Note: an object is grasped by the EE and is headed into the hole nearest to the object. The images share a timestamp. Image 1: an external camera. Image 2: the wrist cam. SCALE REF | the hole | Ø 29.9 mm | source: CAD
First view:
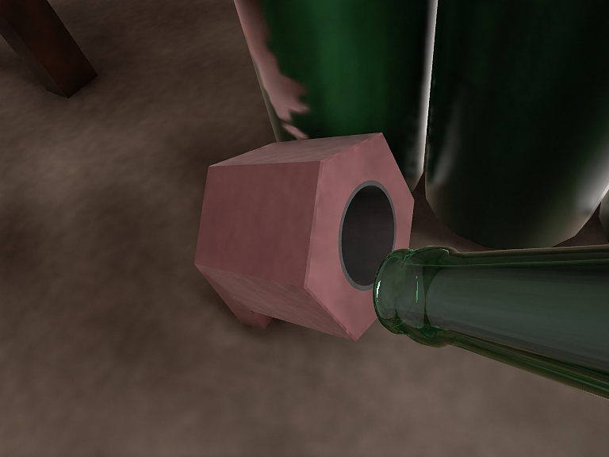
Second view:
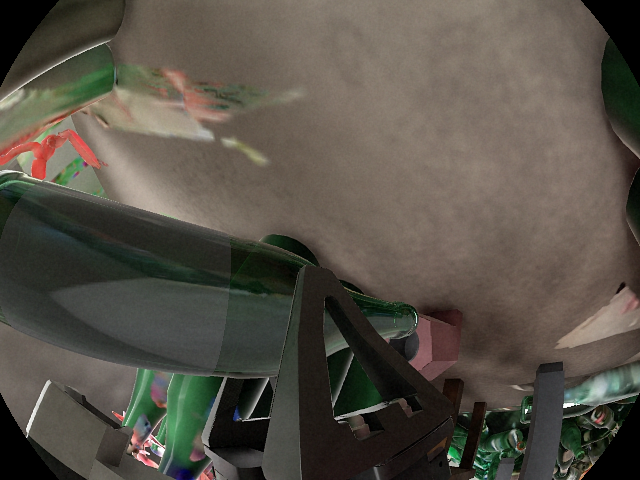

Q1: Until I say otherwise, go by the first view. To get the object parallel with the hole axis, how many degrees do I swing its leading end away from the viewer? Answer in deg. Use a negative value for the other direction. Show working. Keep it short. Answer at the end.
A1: If it were straight, the object would be seen about 64° from end-on
It's seen about 56° from end-on
Its tail end leans 64 - 56 = 8° toward the viewer, so its leading end points away from the viewer
Answer: -8
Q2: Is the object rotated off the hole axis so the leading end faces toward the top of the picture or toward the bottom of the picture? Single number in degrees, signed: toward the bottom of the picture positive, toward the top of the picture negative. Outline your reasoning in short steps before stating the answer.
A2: Leading end at [396, 289]
30 mm back along its center line: [492, 304]
If it were straight, that would be at [498, 308]
The difference has a component of 4.6 px toward the top of the picture
At about 3.8 px/mm, that's 4.6 / 3.8 = 1.2 mm
Its tail end leans asin(1.2 / 30) = 2° that way, so its leading end points toward the bottom of the picture
Answer: 2
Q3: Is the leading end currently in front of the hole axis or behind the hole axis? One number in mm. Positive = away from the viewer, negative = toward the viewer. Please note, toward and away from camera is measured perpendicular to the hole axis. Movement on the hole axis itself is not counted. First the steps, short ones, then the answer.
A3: The first view: leading end at [396, 289], hole at [370, 235]
The second view: leading end at [406, 320], hole at [402, 345]
Let g be the gap along the axis, d the offset away from the first view's camera, and s the offset downward in the first view
s ≈ 15.3 mm
In the first view it looks 9.6 mm out along the axis: 0.86 g + 0.51 d - 0.04 s = 9.6
In the second view it looks -20.6 mm across the axis (down is positive): -0.76 d - 0.65 s = -20.6
Solving: g = 3.6 mm, d = 14.0 mm
Answer: 14.0
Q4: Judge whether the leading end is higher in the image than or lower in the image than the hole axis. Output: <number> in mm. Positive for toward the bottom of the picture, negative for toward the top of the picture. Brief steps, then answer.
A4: Leading end at [396, 289], hole at [370, 235]
Gap along the axis ≈ 3.6 mm
Pushed straight in, it lands at [386, 288]
Its miss has a component of 49.4 px toward the bottom of the picture
Scale that way ≈ 3.23 px/mm
Offset = 49.4 / 3.23 = 15.3 mm
Answer: 15.3
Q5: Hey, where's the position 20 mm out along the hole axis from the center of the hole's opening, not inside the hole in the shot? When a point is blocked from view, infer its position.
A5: [435, 241]
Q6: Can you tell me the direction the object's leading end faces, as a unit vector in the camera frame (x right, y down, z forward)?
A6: [-0.67, -0.01, 0.74]
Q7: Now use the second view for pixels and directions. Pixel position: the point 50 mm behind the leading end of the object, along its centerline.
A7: [364, 319]
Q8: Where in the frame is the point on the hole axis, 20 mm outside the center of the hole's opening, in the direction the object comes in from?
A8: [386, 343]
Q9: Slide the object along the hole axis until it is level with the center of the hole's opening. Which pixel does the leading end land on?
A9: [408, 320]
